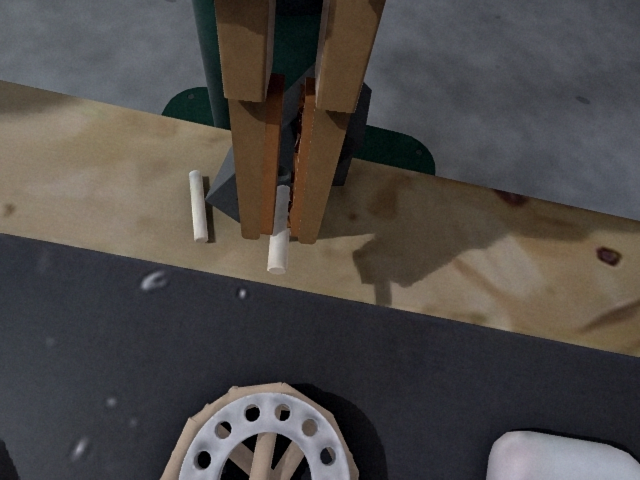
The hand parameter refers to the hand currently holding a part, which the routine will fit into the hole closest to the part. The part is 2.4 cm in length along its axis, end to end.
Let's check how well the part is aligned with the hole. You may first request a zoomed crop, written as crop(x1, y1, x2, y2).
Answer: crop(160, 160, 360, 360)
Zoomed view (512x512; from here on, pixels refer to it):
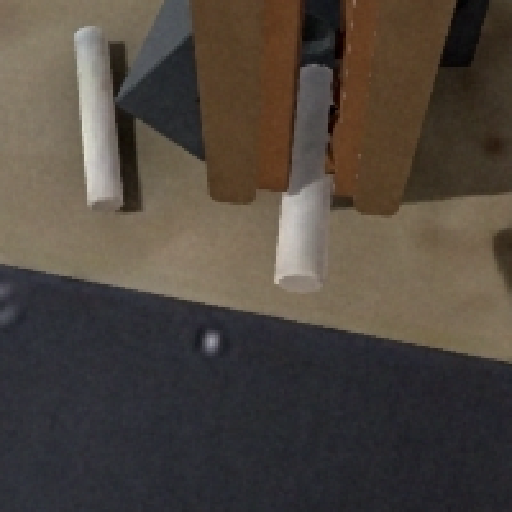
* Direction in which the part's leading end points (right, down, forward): [0.02, -0.88, 0.48]
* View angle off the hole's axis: 44°
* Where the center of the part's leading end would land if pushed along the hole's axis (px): (334, 20)
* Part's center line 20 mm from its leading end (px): (302, 250)
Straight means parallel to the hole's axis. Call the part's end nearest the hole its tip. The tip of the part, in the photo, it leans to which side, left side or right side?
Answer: left
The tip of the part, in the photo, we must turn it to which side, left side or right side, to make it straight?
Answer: right
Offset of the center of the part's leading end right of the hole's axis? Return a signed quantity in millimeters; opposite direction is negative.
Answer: 2.6
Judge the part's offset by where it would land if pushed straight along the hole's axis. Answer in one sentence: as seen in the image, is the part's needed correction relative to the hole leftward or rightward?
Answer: Its needed correction is leftward.
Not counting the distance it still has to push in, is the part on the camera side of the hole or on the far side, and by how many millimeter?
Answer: On the camera side, 3.4 mm.
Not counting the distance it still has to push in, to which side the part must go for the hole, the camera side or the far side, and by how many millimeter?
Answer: To the far side, 3.4 mm.
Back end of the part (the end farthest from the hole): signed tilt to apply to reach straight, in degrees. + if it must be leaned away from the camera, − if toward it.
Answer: -7°
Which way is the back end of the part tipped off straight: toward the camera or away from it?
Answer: The back end is tipped away from the camera.
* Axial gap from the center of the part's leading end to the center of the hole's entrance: 8.9 mm
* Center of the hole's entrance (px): (304, 33)
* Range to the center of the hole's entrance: 11.8 cm
